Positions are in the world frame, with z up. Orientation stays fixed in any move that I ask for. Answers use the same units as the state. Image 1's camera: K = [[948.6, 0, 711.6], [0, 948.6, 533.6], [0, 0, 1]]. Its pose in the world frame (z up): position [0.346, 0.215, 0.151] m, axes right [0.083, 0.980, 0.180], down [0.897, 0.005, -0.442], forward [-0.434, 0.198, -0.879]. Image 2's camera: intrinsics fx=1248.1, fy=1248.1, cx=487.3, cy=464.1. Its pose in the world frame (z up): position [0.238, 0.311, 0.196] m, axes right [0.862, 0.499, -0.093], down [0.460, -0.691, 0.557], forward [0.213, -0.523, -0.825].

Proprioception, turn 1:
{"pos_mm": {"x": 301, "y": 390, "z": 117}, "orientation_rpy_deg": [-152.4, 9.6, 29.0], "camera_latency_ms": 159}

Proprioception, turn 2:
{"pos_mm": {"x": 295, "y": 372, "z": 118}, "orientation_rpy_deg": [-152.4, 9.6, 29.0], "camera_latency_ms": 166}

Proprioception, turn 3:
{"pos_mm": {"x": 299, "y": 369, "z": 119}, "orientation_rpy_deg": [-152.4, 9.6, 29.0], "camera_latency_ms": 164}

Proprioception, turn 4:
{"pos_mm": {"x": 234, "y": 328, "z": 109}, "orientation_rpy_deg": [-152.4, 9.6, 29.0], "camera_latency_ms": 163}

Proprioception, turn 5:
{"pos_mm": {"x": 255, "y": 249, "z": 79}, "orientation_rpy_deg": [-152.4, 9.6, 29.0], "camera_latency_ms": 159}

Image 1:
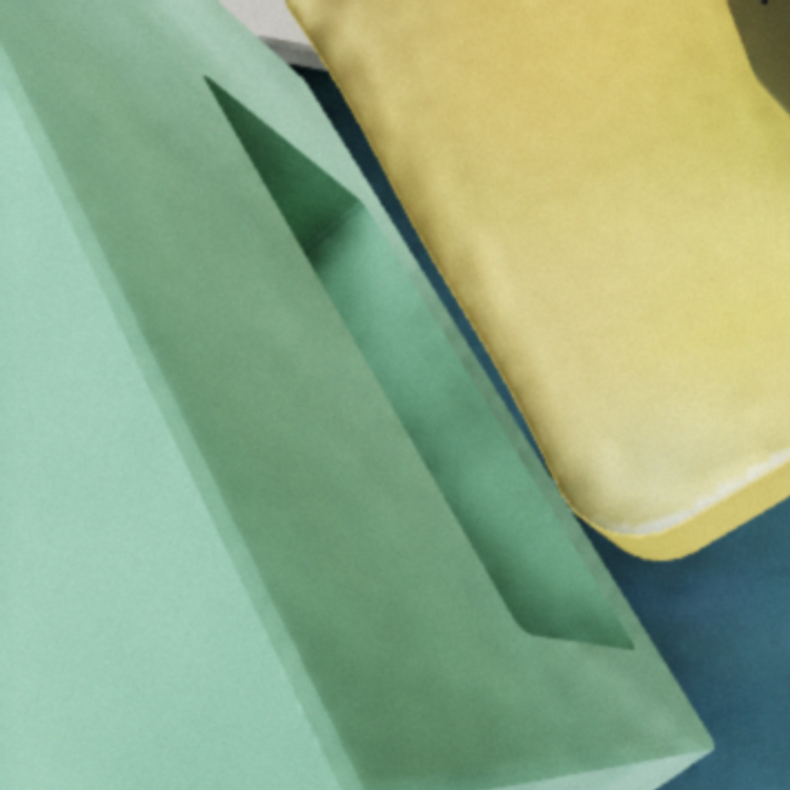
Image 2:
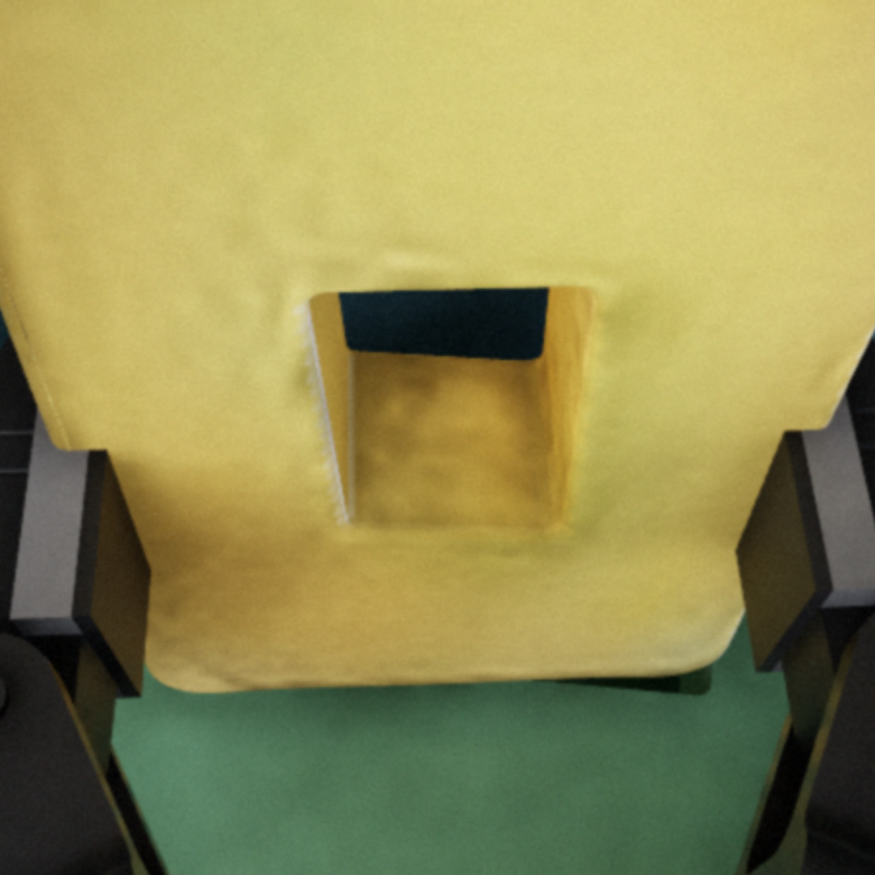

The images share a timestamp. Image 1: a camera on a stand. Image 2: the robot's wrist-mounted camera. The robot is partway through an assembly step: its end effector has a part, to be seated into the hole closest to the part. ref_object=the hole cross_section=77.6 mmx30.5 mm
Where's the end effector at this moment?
{"x": 255, "y": 249, "z": 79}
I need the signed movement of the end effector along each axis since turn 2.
{"x": -40, "y": -123, "z": -39}
